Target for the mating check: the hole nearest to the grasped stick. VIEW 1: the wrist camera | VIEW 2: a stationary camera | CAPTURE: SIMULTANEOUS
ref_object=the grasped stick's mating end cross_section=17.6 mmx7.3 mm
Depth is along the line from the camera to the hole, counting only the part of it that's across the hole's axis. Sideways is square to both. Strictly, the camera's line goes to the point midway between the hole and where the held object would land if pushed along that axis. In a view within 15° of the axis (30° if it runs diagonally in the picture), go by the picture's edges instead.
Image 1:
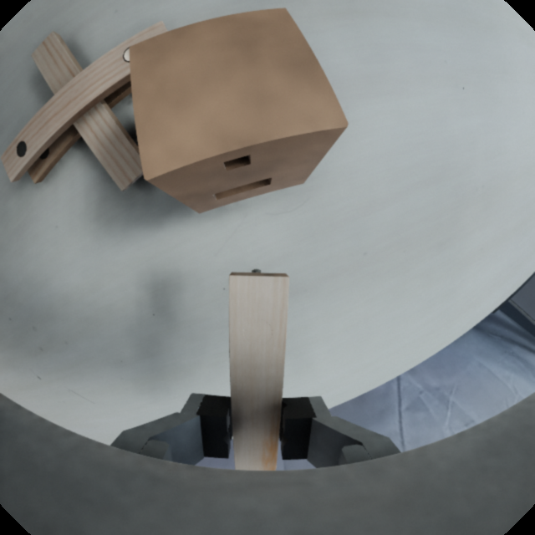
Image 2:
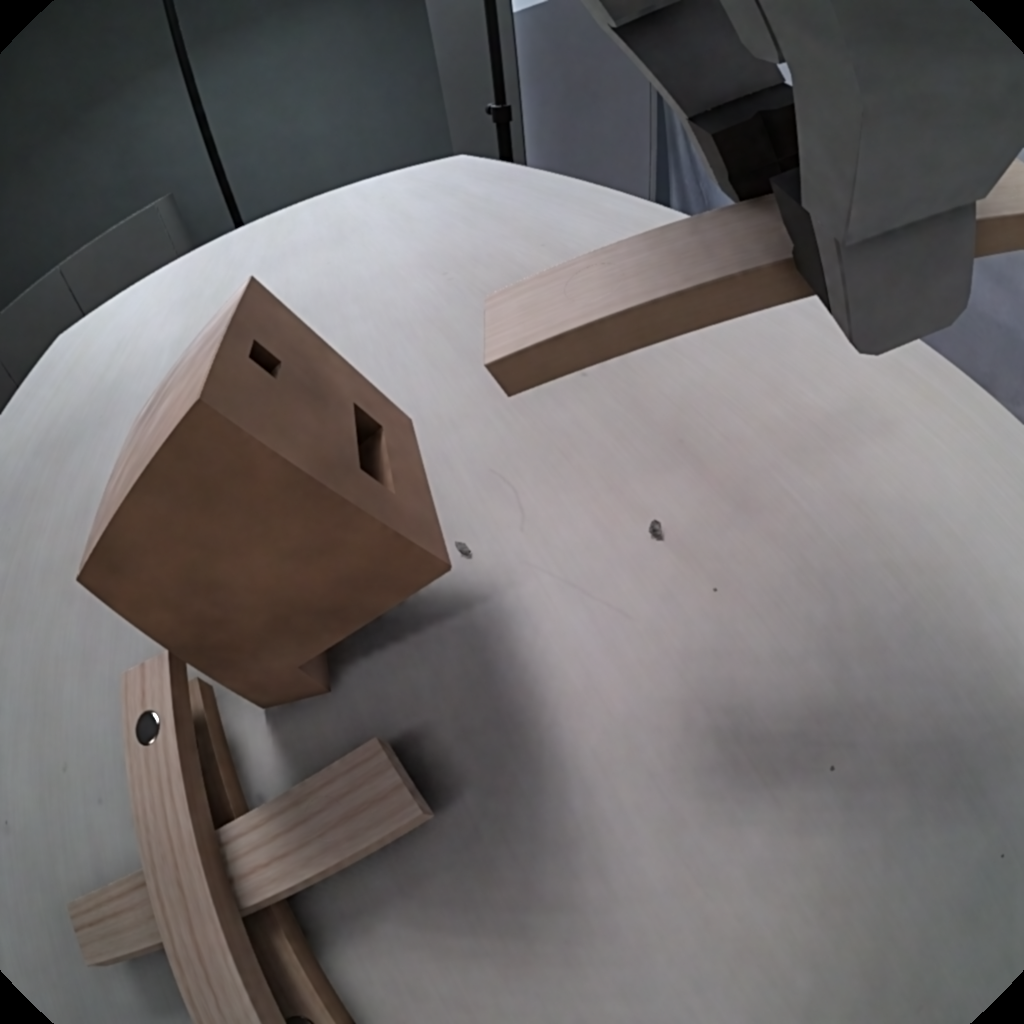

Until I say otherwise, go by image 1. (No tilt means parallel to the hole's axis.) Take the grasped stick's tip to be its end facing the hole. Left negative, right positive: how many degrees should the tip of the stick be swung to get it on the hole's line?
-18°

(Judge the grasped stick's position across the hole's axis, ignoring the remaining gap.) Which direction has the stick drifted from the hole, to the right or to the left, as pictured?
It has drifted to the left.

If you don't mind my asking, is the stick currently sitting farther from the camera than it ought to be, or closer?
closer

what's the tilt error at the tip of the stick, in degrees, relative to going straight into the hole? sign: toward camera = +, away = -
+2°
